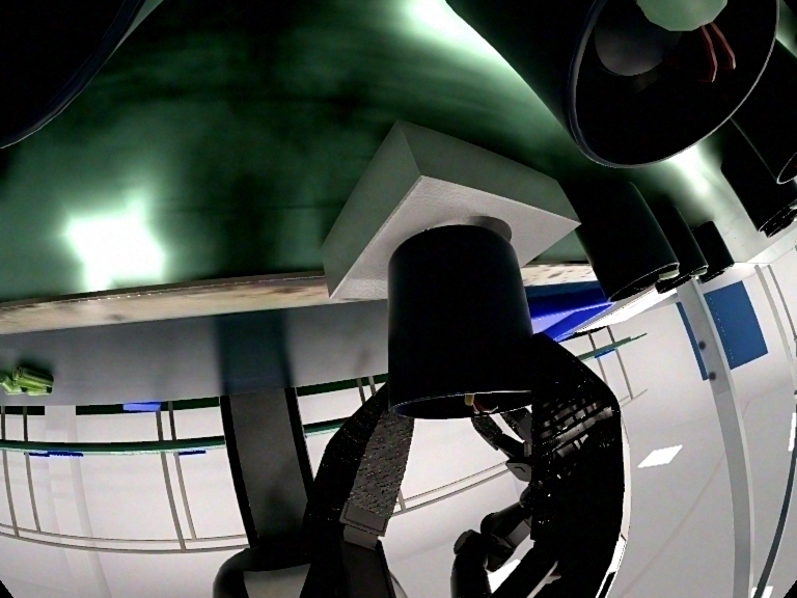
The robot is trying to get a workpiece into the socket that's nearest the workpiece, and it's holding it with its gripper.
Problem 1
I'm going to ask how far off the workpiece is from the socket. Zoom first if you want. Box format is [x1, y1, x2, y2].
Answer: [260, 200, 590, 530]
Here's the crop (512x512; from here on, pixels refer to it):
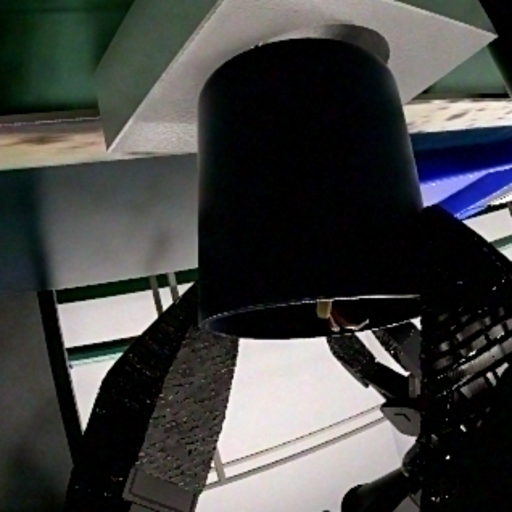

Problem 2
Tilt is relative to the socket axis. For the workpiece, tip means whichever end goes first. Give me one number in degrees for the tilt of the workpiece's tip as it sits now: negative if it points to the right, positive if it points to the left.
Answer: -10.3°

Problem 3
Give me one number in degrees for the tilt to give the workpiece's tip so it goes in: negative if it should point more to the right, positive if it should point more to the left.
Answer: +10.3°

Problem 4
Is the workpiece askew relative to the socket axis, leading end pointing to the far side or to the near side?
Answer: Far side

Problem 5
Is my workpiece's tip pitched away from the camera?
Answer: Yes.

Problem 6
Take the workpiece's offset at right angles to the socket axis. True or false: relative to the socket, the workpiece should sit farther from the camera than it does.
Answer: True

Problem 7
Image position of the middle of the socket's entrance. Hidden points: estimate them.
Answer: (296, 85)

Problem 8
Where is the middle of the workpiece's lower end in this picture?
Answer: (297, 99)

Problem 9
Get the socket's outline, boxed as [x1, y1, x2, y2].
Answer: [197, 24, 389, 132]

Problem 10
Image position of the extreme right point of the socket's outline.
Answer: (390, 52)

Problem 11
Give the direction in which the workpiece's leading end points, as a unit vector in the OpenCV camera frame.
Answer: [-0.02, -0.88, 0.47]

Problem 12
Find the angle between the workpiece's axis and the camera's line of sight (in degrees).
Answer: 56.7°

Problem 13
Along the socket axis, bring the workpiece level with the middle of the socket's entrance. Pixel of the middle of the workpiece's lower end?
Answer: (290, 79)

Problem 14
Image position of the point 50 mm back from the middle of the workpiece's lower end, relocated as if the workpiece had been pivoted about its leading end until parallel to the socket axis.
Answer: (348, 253)
